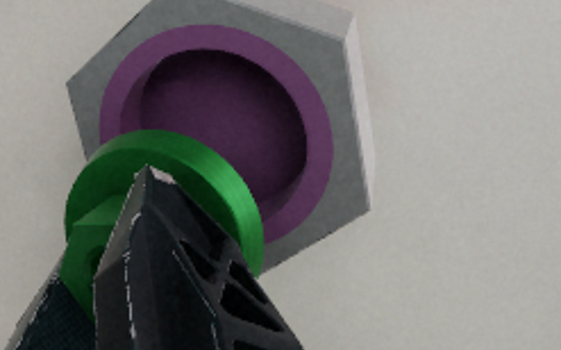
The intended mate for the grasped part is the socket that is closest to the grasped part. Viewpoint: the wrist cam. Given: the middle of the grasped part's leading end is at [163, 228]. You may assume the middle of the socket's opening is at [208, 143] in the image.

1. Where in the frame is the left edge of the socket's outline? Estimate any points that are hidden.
[119, 131]

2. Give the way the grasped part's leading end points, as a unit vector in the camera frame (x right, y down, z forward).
[0.43, -0.23, 0.87]

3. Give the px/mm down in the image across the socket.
4.1

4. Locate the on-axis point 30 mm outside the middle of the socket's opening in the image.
[164, 200]

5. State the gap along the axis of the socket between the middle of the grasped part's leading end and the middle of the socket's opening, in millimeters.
20.8

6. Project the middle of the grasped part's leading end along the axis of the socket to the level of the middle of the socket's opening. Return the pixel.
[192, 186]

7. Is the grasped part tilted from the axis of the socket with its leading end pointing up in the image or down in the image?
Down

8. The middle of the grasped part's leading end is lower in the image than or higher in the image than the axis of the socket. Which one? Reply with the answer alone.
Lower

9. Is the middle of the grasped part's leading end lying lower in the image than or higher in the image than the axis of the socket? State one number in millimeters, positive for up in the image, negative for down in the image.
-11.2

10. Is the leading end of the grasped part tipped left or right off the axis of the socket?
Right

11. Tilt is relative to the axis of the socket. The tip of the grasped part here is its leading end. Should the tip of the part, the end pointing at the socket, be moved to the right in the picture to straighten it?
No
